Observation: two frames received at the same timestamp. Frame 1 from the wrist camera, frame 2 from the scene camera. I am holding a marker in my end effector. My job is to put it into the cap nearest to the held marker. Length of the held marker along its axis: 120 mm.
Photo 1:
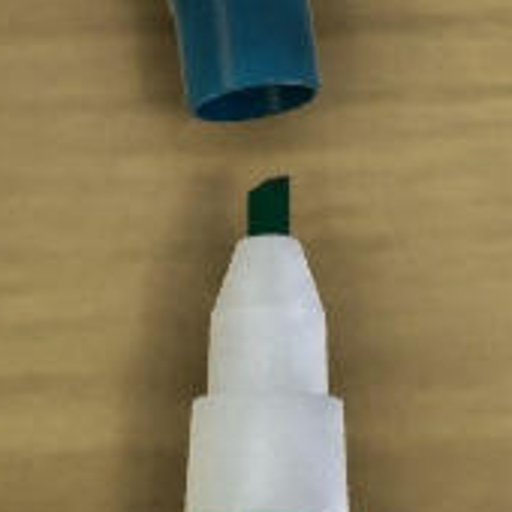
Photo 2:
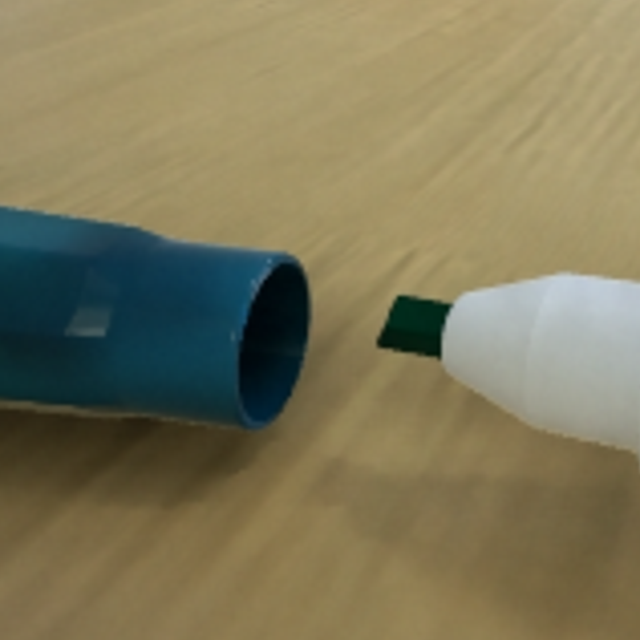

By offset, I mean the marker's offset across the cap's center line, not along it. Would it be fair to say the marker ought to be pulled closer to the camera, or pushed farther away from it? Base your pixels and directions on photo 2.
pushed

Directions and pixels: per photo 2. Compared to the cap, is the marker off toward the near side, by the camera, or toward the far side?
Toward the near side, 1.1 mm.

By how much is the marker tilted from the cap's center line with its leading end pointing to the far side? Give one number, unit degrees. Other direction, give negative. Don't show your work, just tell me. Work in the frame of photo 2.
9

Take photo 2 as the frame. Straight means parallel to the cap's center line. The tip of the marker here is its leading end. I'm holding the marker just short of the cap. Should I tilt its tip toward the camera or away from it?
Toward the camera.
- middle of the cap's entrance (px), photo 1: [254, 102]
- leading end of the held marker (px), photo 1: [272, 173]
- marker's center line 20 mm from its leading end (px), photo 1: [271, 361]
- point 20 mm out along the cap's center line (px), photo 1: [279, 286]
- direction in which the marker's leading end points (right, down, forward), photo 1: [0.02, -1.00, 0.06]
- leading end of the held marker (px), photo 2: [375, 323]
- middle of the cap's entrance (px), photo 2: [275, 341]
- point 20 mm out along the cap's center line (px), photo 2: [514, 371]
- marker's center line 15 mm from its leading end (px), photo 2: [549, 354]
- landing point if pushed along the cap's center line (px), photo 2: [275, 311]
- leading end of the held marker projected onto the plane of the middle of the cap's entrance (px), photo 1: [262, 95]
